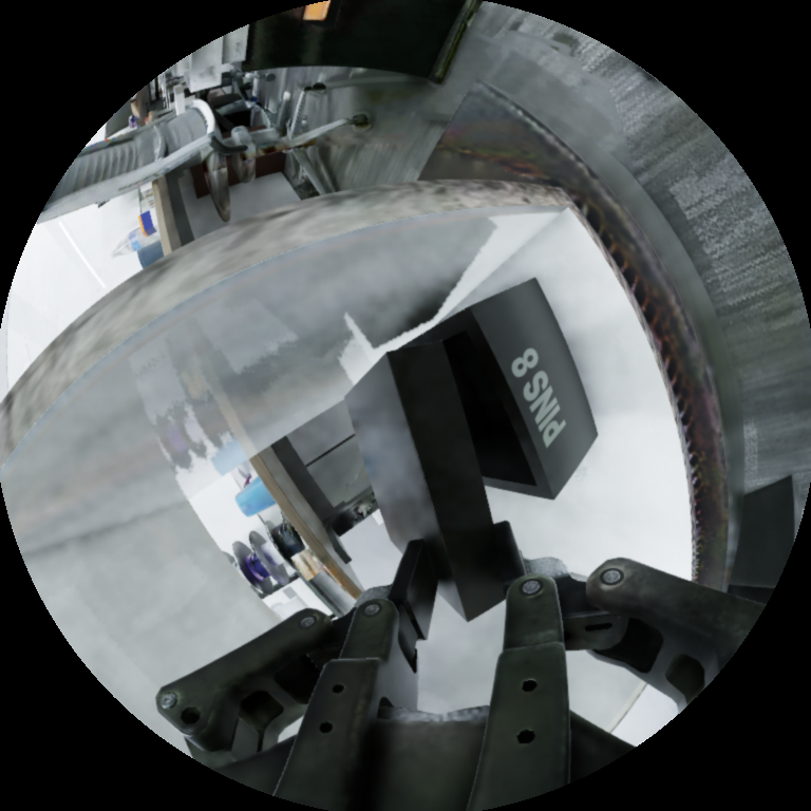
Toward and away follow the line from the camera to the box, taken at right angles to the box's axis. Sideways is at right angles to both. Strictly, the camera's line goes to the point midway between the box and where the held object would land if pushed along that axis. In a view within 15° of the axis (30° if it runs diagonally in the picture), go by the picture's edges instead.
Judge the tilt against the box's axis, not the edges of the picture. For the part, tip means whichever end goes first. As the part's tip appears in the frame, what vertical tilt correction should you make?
Tip tilted up
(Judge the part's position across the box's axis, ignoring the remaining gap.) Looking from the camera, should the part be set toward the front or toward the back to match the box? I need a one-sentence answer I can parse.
It should be set toward the back.
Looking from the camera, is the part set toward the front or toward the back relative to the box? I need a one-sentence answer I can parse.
It is set toward the front.
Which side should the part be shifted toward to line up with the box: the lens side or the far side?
the far side
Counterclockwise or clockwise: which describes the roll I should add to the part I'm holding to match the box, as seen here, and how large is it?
Clockwise, 3°.
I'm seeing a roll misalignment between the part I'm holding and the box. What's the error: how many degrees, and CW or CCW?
3° CCW
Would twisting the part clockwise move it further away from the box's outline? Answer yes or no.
No
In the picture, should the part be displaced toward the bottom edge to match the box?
No
